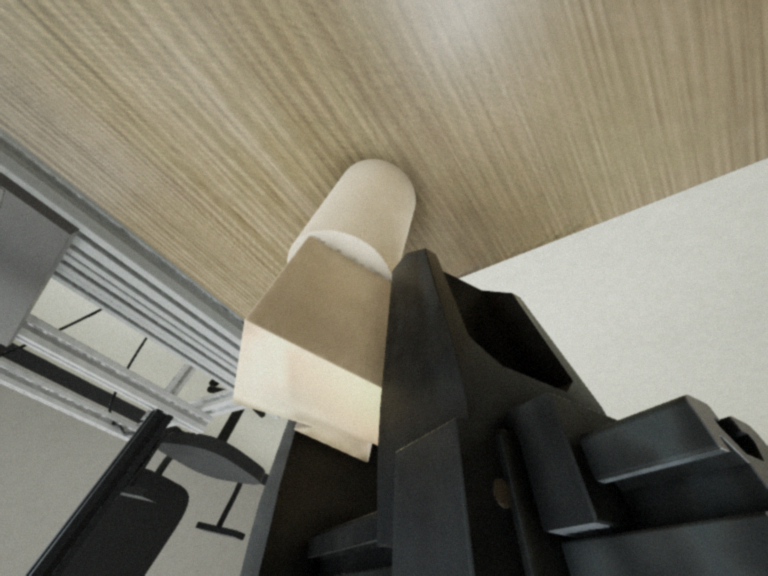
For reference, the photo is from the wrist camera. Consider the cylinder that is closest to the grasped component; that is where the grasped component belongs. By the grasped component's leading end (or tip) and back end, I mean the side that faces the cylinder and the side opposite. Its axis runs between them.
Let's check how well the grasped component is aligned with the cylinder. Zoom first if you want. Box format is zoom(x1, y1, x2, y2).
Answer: zoom(180, 100, 580, 500)
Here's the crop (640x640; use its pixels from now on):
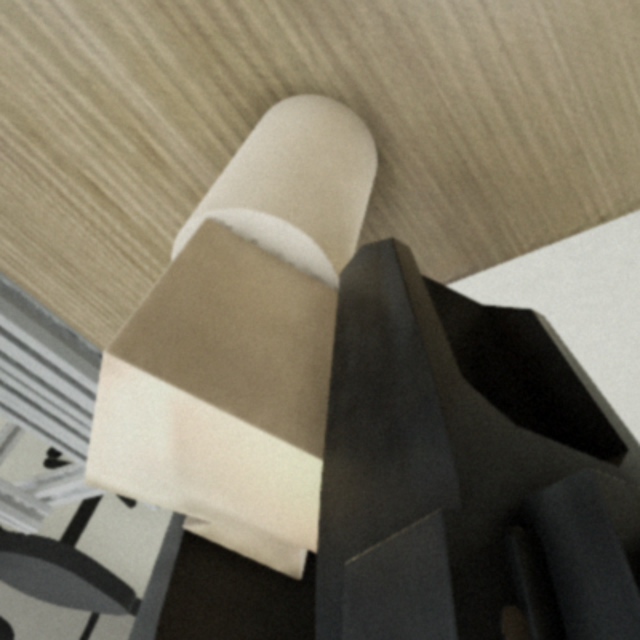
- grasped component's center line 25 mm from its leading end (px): [323, 480]
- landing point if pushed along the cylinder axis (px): [351, 346]
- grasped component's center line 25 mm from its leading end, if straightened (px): [320, 487]
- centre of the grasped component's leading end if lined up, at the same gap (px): [251, 291]
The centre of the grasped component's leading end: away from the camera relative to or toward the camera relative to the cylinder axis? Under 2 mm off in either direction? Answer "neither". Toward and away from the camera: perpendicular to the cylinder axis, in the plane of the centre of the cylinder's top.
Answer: away
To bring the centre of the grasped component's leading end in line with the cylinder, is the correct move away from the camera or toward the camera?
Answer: toward
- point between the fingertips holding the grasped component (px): [326, 386]
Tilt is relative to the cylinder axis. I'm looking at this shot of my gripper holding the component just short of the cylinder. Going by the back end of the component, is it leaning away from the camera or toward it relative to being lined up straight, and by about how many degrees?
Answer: Toward the camera, 4°
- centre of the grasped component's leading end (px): [350, 353]
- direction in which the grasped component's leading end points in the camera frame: [0.18, -0.61, 0.77]
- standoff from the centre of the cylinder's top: 0.18 cm
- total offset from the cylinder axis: 2.05 cm
